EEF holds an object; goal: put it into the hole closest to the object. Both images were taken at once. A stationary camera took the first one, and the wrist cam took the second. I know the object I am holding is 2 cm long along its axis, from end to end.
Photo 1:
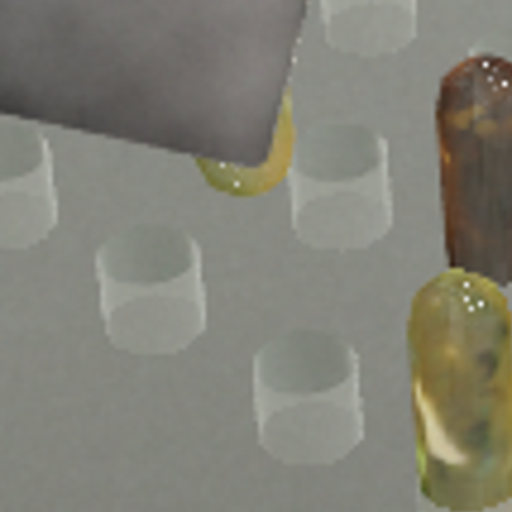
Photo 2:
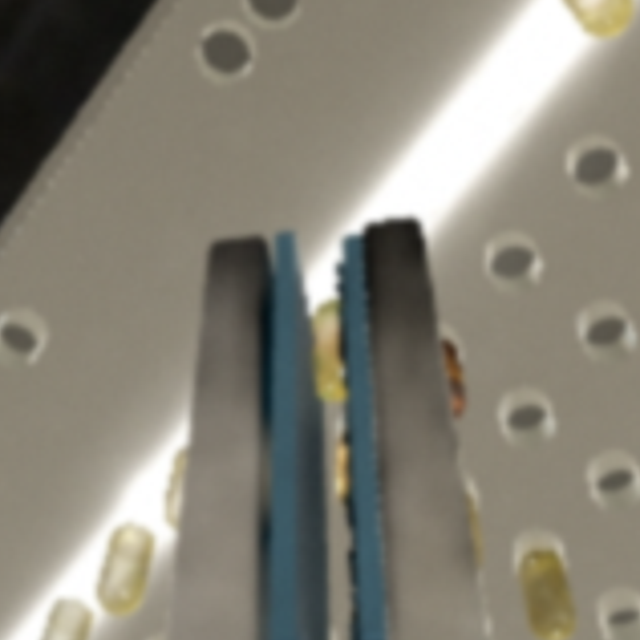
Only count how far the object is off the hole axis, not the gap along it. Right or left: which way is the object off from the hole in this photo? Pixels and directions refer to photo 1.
It's off to the left.
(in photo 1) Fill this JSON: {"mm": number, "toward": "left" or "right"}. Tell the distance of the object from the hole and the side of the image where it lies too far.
{"mm": 2, "toward": "left"}
